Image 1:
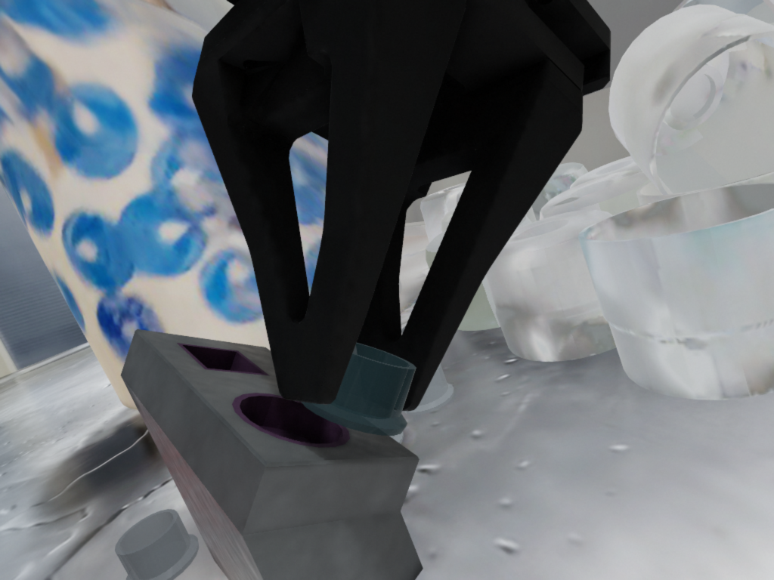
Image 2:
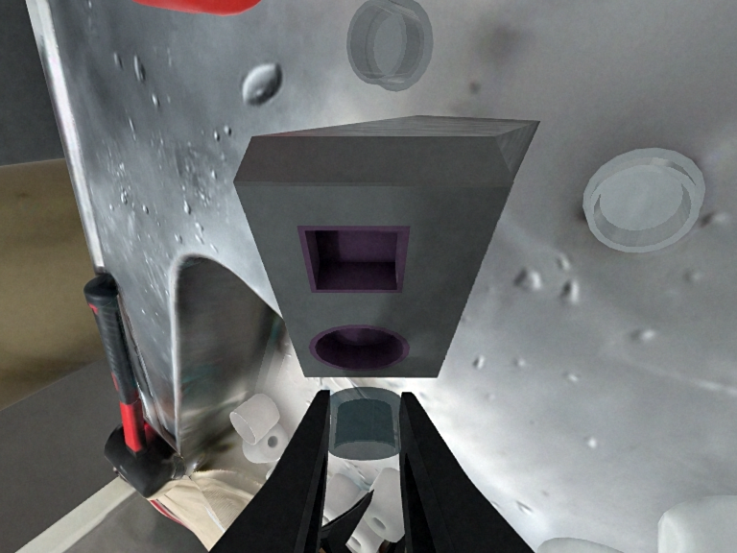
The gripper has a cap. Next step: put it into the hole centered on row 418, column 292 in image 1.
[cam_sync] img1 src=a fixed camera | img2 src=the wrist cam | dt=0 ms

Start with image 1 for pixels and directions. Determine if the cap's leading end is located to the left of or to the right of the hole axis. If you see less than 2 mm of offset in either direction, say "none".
Right
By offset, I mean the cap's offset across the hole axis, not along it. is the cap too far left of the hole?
no
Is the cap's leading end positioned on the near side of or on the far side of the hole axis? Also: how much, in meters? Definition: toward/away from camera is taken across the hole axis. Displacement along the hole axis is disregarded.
0.0106 m to the near side
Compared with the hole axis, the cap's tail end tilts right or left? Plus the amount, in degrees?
1° left
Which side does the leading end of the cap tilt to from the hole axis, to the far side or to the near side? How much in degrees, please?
3° to the near side
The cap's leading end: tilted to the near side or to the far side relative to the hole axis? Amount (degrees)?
3° to the near side
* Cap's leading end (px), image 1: (352, 413)
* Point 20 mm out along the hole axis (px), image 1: (321, 335)
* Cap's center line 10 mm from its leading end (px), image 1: (367, 366)
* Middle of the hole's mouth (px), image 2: (359, 350)
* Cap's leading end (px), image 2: (364, 402)
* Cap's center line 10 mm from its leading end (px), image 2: (364, 439)
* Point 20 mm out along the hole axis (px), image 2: (357, 428)
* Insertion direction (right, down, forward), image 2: [0.00, -0.78, 0.63]
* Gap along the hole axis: 0.0087 m
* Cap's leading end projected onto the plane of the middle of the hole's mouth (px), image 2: (365, 374)
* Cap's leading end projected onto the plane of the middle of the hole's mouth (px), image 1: (338, 452)
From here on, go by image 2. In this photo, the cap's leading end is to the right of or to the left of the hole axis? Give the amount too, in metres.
0.0018 m right
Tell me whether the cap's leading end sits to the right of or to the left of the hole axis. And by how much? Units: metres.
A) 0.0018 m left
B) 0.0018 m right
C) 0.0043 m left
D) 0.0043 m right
B
